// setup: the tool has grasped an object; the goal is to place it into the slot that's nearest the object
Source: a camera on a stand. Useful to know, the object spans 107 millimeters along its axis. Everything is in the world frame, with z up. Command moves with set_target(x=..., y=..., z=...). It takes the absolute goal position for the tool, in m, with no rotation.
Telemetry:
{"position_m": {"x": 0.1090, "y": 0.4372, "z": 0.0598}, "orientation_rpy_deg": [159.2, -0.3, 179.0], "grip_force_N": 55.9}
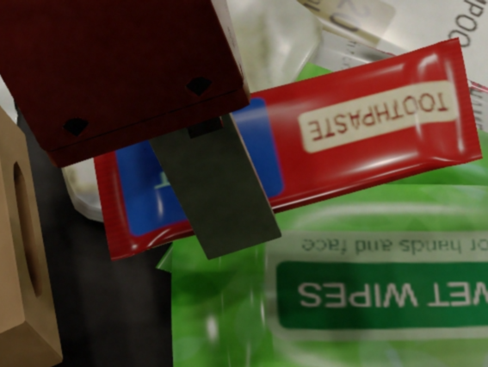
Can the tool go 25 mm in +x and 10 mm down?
set_target(x=0.1340, y=0.4372, z=0.0498)
